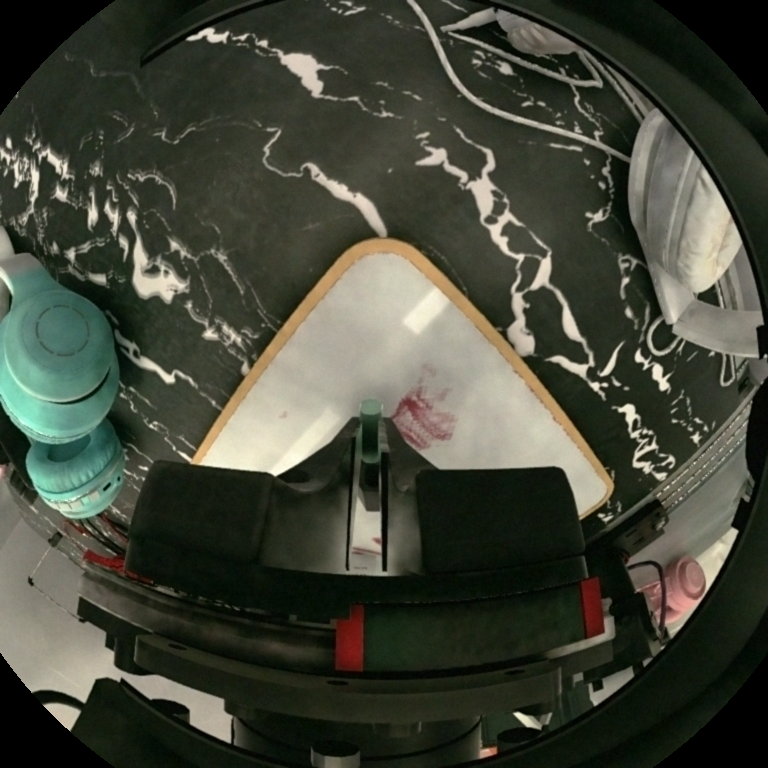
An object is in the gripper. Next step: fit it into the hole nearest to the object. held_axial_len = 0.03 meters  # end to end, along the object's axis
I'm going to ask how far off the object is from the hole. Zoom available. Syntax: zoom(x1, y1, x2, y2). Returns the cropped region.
zoom(330, 380, 470, 520)
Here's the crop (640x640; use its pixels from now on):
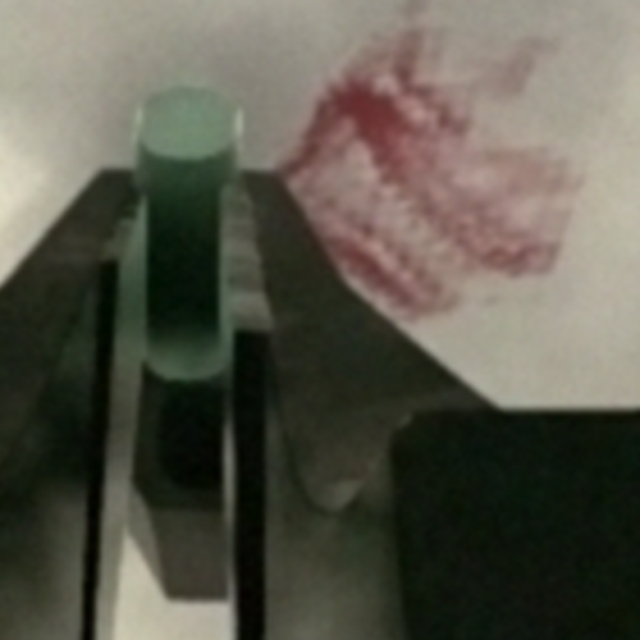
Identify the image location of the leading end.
(187, 342)
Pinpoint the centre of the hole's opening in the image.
(202, 436)
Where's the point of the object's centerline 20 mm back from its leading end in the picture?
(187, 199)
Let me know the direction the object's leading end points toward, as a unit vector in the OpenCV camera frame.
[-0.02, 0.85, 0.52]
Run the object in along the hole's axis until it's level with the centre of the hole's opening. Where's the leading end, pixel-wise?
(199, 436)
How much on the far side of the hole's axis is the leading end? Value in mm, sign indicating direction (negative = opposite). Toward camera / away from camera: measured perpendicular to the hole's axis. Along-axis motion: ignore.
0.1
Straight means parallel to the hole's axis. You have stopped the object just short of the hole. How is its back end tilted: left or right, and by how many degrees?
Right, 5°
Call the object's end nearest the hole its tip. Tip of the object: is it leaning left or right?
Left.
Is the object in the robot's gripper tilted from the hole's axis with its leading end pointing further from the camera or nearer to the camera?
Nearer
